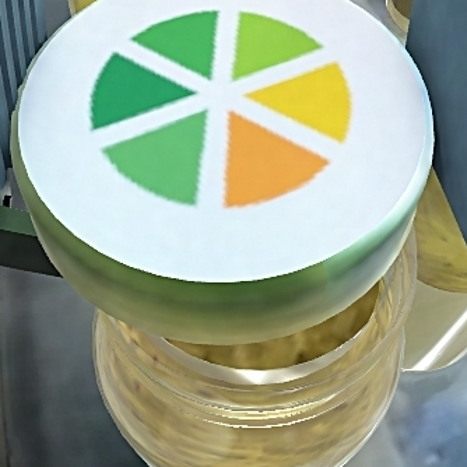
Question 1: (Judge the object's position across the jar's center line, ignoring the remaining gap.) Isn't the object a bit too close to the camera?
No
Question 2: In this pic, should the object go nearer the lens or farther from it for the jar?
Nearer
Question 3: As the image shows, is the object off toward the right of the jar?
No
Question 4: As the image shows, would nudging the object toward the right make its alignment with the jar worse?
No
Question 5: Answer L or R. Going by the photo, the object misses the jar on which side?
L
